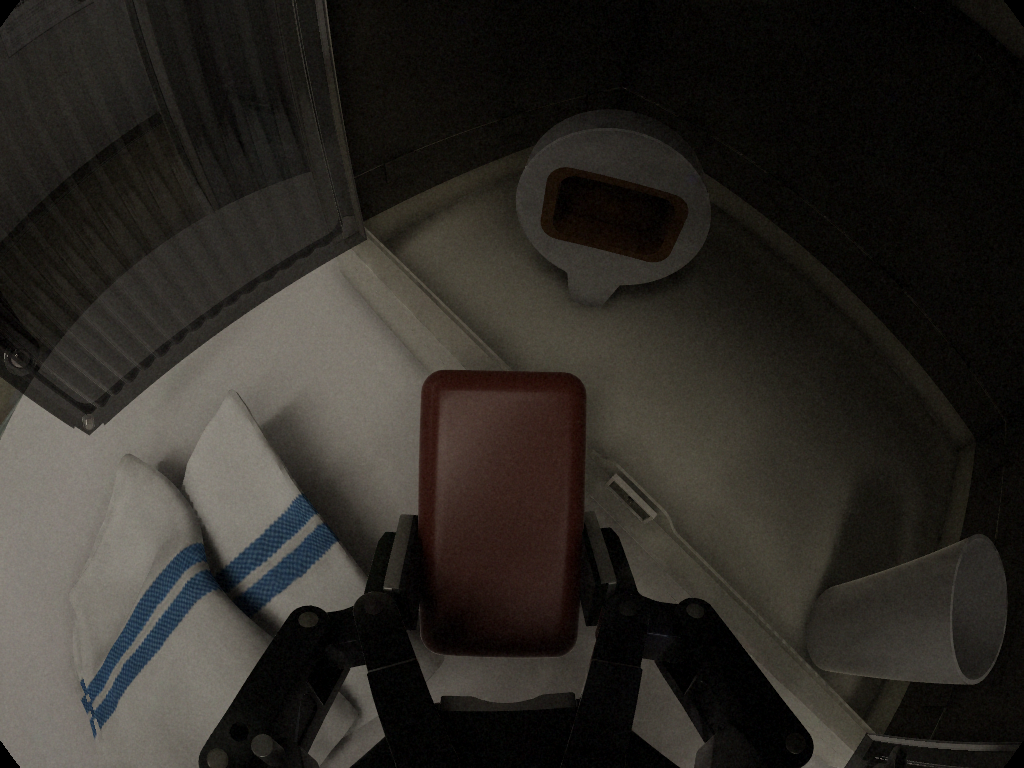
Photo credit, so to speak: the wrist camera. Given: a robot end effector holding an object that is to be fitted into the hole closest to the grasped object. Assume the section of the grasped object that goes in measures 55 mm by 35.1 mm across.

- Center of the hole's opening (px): (612, 217)
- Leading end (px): (504, 374)
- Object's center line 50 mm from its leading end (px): (501, 517)
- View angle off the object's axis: 82°
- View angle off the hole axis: 37°
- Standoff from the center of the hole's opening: 101 mm
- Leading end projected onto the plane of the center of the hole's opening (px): (552, 205)
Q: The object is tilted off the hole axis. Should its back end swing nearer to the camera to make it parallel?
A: Yes
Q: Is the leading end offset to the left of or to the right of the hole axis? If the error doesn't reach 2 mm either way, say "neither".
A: Left
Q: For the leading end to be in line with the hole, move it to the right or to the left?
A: Right
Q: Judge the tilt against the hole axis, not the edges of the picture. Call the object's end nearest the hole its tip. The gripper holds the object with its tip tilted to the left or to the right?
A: The tip is tilted to the left.
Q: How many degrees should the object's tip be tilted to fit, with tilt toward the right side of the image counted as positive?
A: 12°
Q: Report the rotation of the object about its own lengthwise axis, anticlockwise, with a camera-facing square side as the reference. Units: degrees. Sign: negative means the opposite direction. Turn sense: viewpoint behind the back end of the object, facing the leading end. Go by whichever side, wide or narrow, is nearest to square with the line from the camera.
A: 1
